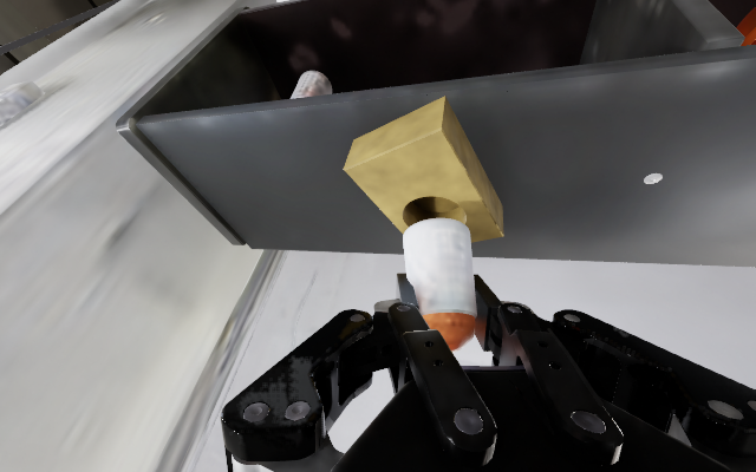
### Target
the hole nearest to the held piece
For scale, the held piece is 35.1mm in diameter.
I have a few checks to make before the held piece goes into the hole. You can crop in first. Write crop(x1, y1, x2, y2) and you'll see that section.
crop(330, 60, 610, 340)
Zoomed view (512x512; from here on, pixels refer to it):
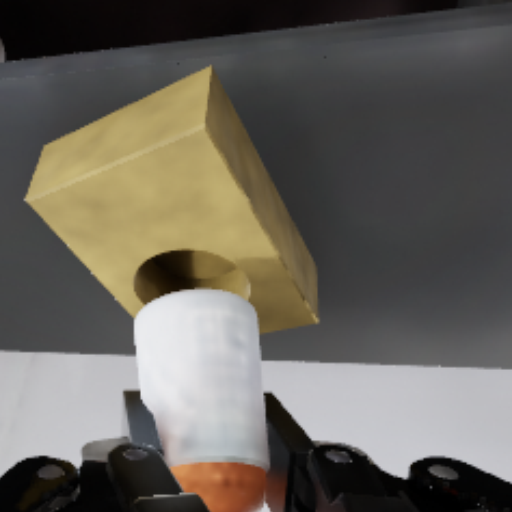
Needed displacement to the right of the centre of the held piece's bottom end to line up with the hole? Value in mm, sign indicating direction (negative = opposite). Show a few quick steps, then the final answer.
Leading end at (193, 316), hole at (190, 289)
Gap along the axis ≈ 15.4 mm
Pushed straight in, it lands at (198, 275)
Its miss has a component of 6.3 px to the right
Scale that way ≈ 3.26 px/mm
Offset = 6.3 / 3.26 = 1.9 mm
=> -1.9
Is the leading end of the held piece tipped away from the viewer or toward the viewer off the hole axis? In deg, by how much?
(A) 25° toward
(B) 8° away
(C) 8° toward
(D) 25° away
C
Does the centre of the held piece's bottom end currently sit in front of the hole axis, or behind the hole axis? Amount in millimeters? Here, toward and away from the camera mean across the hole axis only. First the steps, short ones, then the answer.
Leading end at (193, 316), hole at (190, 289)
Gap along the axis ≈ 15.4 mm
Pushed straight in, it lands at (198, 275)
Its miss has a component of 13.8 px toward the viewer
Scale that way ≈ 2.05 px/mm
Offset = 13.8 / 2.05 = 6.7 mm
=> In front, 6.7 mm
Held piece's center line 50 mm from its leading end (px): (209, 491)
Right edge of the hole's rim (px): (249, 294)
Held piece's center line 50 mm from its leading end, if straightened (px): (176, 480)
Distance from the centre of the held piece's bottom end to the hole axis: 7.0 mm
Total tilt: 13°
